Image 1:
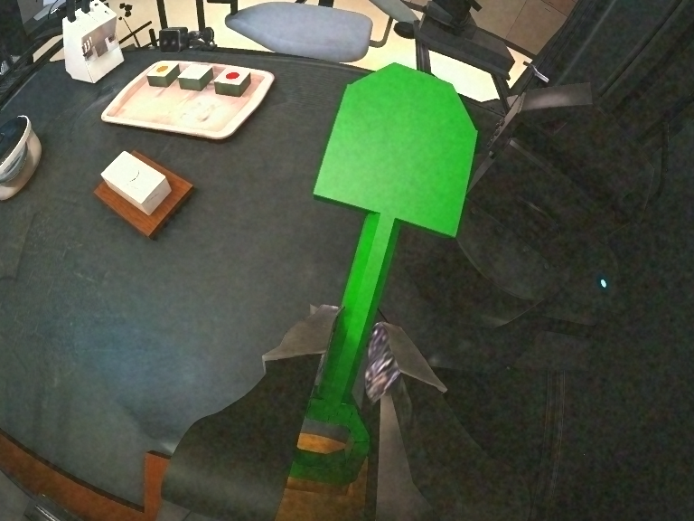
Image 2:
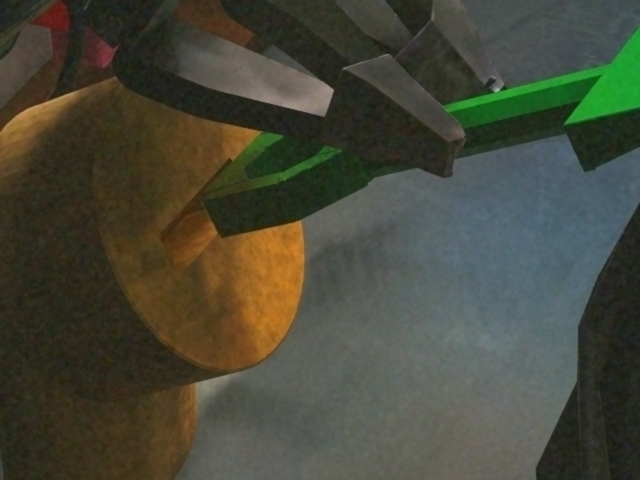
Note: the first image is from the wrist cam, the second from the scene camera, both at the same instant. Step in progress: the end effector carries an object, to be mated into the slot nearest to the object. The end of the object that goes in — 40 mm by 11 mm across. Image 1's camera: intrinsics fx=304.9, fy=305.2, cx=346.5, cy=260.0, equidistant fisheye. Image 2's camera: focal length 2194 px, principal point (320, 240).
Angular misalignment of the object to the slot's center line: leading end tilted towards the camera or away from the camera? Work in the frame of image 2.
away
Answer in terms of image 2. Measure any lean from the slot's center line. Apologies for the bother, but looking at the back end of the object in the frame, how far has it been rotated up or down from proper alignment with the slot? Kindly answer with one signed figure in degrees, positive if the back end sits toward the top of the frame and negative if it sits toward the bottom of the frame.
-3°
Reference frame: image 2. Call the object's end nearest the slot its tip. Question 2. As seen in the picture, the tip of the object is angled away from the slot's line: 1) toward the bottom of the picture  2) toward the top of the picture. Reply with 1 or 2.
2
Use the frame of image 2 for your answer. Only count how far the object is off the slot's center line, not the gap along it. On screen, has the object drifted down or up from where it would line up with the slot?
Up
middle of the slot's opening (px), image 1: (310, 483)
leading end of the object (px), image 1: (308, 472)
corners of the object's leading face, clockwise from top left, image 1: (270, 456), (345, 470), (347, 486), (267, 472)
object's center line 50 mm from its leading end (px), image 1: (337, 379)
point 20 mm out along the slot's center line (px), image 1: (317, 455)
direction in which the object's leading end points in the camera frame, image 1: [-0.27, 0.96, 0.04]
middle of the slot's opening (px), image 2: (206, 214)
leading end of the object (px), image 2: (238, 182)
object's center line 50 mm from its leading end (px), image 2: (395, 145)
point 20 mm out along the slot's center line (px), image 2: (265, 196)
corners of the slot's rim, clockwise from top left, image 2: (230, 157), (251, 194), (180, 275), (158, 235)
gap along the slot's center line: 12.3 mm
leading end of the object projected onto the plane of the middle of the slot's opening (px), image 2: (202, 194)
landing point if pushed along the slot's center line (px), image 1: (304, 489)
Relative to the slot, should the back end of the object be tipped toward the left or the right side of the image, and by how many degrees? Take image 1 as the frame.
Toward the left side, 3 degrees
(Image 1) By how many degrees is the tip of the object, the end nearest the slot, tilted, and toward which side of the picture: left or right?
3° to the left
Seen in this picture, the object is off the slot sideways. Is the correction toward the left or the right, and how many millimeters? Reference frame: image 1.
Toward the right, 2.1 mm
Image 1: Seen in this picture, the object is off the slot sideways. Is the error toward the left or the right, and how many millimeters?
Toward the left, 2.1 mm
